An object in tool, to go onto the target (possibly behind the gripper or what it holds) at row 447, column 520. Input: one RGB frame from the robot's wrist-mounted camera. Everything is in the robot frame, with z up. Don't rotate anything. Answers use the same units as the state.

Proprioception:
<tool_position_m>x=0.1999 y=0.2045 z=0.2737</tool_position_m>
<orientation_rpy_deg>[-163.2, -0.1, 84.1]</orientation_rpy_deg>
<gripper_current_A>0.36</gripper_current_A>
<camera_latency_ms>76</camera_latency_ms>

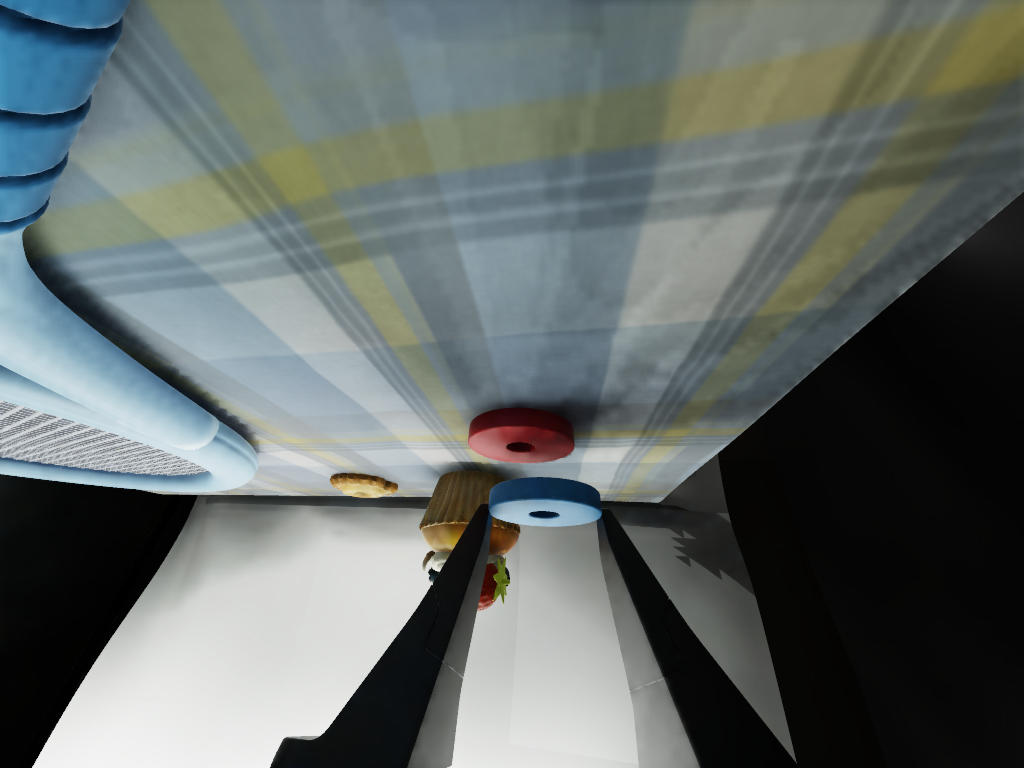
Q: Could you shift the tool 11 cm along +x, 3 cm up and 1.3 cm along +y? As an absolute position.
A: x=0.3099 y=0.2175 z=0.3037

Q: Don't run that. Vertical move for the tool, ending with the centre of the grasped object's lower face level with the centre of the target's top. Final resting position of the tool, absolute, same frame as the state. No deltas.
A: x=0.1999 y=0.2045 z=0.2570

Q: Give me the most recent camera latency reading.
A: 76 ms
